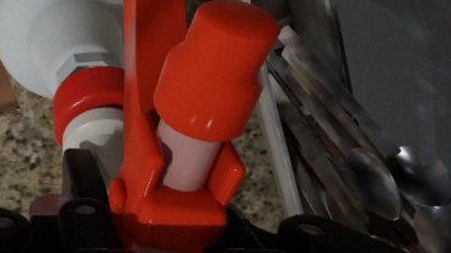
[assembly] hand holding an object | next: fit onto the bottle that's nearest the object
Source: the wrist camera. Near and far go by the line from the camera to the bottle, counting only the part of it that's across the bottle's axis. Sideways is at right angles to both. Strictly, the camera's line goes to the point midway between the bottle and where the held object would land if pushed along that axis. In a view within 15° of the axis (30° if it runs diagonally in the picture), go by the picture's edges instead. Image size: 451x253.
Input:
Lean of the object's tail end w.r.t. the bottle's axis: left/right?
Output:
Left

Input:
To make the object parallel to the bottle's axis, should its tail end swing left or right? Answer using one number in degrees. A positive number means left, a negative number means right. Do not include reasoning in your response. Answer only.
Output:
-5

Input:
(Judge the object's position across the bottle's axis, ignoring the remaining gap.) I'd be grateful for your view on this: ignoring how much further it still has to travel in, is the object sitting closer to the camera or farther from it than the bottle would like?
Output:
closer

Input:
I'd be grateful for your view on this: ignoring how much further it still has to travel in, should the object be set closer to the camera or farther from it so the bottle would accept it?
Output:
farther

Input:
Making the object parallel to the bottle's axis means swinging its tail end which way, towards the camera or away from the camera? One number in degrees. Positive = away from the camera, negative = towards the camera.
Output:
-14

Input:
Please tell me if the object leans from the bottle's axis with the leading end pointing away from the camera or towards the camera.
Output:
Towards
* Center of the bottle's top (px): [90, 91]
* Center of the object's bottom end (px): [99, 104]
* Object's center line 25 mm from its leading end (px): [107, 153]
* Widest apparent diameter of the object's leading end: 96 px
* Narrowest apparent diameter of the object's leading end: 72 px
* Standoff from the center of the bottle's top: 29.6 mm
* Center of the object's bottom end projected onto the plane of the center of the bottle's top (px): [89, 73]
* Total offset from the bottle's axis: 7.8 mm
